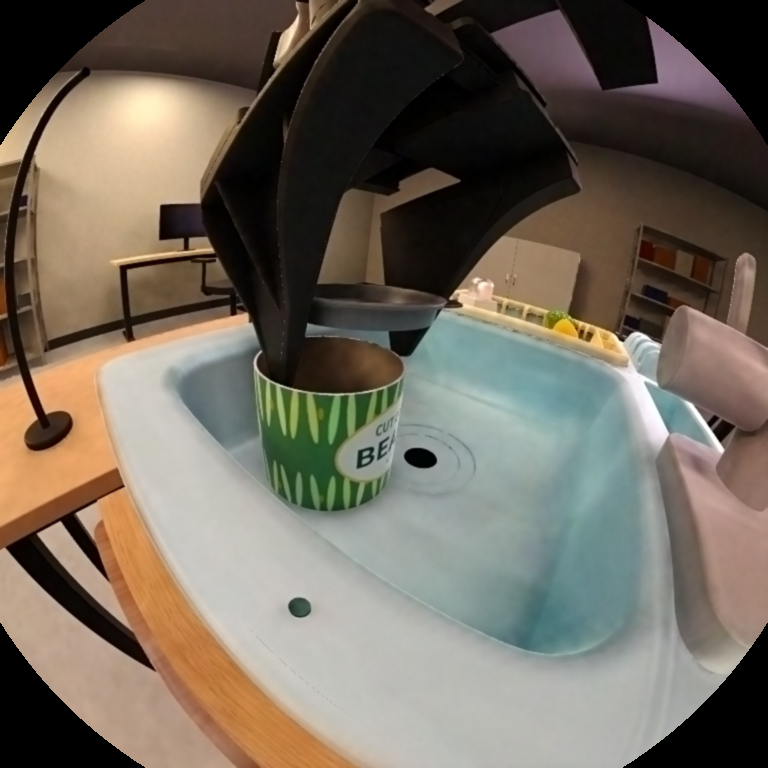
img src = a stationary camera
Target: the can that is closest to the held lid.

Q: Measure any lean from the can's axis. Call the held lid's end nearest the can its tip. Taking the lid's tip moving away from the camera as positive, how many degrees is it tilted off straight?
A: -2.6°
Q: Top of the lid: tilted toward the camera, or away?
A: Away
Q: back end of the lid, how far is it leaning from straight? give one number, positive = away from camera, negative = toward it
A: +2.6°
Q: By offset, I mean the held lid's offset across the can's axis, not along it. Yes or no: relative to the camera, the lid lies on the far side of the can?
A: Yes
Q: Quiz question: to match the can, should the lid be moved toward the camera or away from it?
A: Toward it
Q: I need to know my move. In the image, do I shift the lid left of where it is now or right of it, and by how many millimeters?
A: Left of it, 11.7 mm
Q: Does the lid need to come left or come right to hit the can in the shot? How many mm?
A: Left, 11.7 mm
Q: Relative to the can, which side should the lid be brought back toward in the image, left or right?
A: Left
